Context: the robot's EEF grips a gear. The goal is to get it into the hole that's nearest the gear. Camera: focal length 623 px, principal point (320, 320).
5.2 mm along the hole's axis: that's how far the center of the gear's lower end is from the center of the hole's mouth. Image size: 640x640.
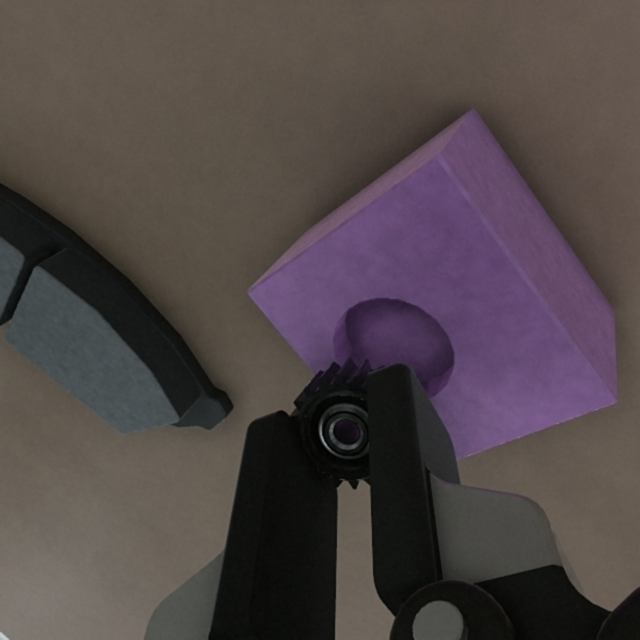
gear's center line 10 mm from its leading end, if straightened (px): (339, 446)
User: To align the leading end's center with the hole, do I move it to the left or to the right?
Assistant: right
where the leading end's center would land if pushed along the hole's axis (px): (366, 393)
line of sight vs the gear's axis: 23°
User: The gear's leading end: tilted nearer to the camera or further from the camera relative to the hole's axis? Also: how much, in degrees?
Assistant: further, 19°
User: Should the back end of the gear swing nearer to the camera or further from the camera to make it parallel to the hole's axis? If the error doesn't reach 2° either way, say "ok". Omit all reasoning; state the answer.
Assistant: further
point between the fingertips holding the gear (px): (352, 430)
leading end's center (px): (358, 410)
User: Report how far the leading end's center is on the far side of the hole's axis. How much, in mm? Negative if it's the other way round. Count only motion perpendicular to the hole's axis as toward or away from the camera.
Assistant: 10.9
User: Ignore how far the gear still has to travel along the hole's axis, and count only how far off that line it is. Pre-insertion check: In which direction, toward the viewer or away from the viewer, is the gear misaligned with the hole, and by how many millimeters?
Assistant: Away from the viewer, 10.9 mm
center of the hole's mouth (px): (391, 353)
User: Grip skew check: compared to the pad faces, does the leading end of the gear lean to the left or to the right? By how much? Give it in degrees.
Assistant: 0°
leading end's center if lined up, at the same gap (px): (383, 369)
